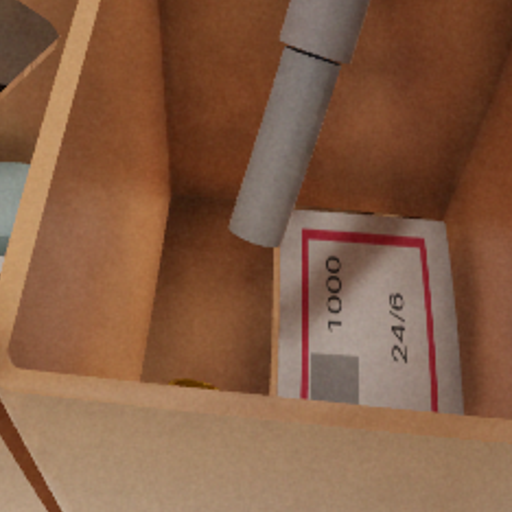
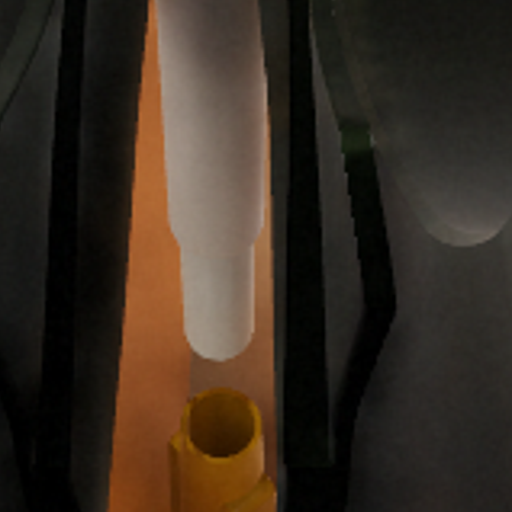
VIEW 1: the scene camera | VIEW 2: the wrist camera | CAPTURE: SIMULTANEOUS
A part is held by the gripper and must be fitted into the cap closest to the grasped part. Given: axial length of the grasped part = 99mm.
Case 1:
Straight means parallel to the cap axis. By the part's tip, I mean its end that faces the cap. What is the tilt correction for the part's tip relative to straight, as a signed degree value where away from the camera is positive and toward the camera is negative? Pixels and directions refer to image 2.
-9°

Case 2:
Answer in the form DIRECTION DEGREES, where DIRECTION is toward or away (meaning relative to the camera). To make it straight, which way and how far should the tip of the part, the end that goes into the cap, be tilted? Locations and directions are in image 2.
toward 9

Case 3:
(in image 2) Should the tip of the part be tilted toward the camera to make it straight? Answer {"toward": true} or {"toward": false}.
{"toward": true}

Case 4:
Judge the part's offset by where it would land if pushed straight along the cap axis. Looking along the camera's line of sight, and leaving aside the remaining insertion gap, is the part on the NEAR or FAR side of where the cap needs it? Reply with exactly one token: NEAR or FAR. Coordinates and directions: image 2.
NEAR

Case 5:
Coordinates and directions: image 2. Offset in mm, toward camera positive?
3 mm
